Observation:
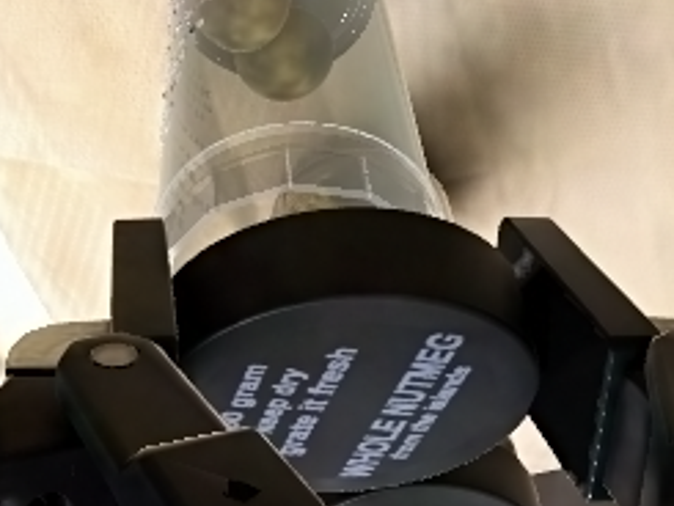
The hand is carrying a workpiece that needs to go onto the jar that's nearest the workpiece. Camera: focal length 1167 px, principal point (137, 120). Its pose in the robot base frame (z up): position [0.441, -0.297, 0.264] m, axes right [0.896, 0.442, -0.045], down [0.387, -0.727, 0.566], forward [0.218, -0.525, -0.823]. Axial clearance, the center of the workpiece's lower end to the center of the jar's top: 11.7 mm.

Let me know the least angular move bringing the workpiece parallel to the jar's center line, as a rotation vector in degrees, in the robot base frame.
[-10, -8, 0]
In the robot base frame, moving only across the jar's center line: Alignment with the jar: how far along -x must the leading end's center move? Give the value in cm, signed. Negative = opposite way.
-0.1
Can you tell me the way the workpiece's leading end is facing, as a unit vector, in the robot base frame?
[-0.14, 0.17, -0.98]
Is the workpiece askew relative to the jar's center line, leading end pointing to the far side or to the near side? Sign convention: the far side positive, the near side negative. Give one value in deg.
-12
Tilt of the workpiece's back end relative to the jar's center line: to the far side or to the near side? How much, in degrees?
12° to the far side
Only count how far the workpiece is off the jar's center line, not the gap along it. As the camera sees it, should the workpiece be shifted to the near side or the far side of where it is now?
the far side
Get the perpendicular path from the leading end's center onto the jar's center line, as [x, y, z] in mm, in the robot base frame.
[0.6, -7.8, 0.0]
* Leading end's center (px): (334, 320)
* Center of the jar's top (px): (303, 300)
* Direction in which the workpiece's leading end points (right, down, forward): [0.00, -0.73, 0.69]
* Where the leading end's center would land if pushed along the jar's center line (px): (327, 264)
